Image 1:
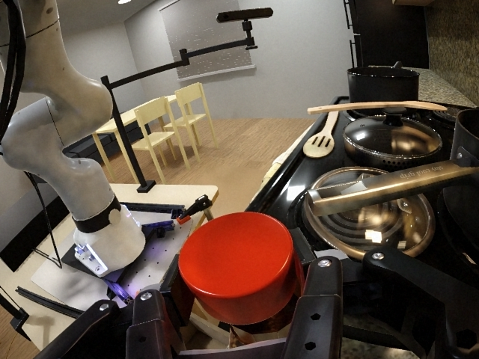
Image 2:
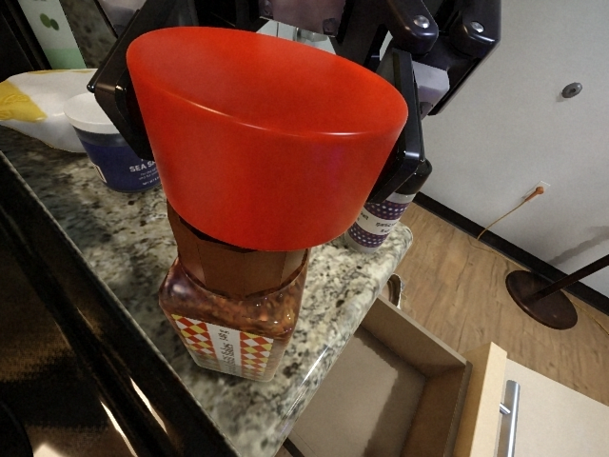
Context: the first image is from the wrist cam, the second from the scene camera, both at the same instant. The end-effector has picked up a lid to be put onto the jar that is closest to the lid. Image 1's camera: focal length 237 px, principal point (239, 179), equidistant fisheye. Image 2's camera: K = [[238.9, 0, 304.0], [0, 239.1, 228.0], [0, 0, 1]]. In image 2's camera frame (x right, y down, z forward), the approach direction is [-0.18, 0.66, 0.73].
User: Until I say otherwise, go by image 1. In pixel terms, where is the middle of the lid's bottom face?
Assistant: (245, 281)
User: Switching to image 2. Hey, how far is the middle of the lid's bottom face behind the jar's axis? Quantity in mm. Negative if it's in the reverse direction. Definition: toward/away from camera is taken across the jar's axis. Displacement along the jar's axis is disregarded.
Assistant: -5
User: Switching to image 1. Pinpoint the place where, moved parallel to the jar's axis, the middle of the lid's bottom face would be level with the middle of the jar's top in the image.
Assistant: (248, 291)
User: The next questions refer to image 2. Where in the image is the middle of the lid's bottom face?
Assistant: (269, 178)
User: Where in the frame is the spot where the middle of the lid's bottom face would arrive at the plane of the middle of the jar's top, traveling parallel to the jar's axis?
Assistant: (266, 205)
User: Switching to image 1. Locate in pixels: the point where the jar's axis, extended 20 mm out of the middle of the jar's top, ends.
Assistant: (257, 275)
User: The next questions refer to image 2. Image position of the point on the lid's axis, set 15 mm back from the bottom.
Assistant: (274, 129)
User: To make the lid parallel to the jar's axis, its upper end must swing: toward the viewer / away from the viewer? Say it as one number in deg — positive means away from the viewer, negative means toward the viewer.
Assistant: 0.0
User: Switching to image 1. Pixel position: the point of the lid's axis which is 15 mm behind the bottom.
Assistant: (239, 265)
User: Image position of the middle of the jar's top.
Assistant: (262, 295)
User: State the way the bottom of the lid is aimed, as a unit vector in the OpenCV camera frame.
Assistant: [0.22, 0.83, 0.51]
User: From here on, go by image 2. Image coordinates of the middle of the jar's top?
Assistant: (246, 192)
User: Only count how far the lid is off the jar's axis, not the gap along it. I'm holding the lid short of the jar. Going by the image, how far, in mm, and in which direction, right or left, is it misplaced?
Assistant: 7 mm, right
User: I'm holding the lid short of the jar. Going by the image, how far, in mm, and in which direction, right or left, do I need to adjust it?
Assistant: 7 mm, left
